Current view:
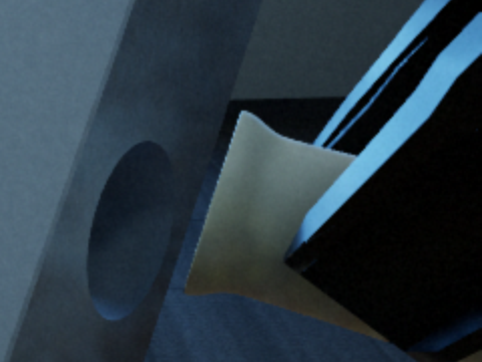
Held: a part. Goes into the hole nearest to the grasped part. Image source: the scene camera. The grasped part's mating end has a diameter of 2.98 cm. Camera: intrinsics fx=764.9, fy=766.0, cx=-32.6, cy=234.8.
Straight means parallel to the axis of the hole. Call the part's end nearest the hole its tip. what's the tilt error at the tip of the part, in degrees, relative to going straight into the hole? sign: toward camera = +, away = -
+19.4°
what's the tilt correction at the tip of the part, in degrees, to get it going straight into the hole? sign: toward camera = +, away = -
-19.4°
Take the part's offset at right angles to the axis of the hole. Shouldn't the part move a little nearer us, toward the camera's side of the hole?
No
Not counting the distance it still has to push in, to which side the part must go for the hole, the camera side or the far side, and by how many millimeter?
To the far side, 3 mm.
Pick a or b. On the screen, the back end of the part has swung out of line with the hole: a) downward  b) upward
a
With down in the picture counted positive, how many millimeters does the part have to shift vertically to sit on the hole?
7 mm
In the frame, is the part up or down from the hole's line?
It's up from the line in the frame.
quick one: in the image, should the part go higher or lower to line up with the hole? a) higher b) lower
b
